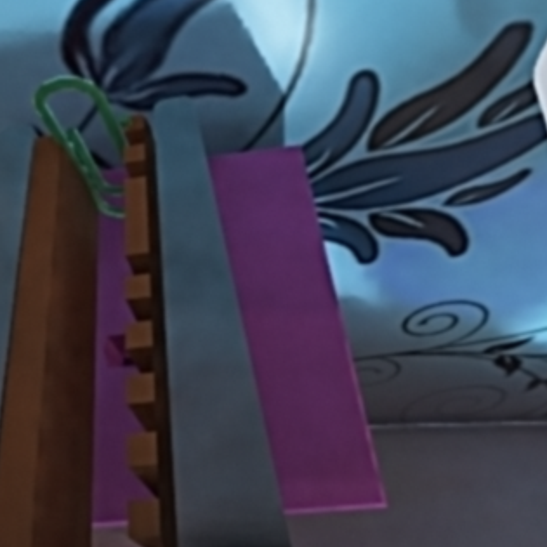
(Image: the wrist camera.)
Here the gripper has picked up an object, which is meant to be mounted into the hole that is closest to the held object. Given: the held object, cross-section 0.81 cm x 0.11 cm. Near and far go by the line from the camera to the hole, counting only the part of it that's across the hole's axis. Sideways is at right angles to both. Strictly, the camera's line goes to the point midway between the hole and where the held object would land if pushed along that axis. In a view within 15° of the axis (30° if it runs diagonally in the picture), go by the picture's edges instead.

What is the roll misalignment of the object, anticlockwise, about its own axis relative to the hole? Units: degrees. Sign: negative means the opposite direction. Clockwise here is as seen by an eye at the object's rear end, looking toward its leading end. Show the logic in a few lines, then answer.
Across its leading end, its midline runs from (112, 216) to (157, 211)
Matched to the hole, that would run from (112, 217) to (157, 210)
So it's rolled about 1° clockwise
Answer: -1
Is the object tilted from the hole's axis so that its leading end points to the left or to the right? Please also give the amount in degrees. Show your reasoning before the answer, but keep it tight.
Leading end at (134, 214)
20 mm back along its center line: (94, 133)
If it were straight, that would be at (105, 129)
The difference has a component of 11.7 px to the left
At about 9.97 px/mm, that's 11.7 / 9.97 = 1.2 mm
Its rear end leans asin(1.2 / 20) = 3° that way, so its leading end points to the right
Answer: 3° right
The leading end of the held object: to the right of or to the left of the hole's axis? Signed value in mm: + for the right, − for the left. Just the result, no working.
7.5
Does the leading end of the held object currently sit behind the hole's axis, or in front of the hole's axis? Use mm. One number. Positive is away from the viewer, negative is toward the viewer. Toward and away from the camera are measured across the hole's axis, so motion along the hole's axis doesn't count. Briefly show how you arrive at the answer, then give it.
Leading end at (134, 214), hole at (140, 348)
Gap along the axis ≈ 32.2 mm
Pushed straight in, it lands at (161, 291)
Its miss has a component of 41.8 px away from the viewer
Scale that way ≈ 5.71 px/mm
Offset = 41.8 / 5.71 = 7.3 mm
Answer: 7.3
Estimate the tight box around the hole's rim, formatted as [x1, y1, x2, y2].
[103, 328, 178, 368]
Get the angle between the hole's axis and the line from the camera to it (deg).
15
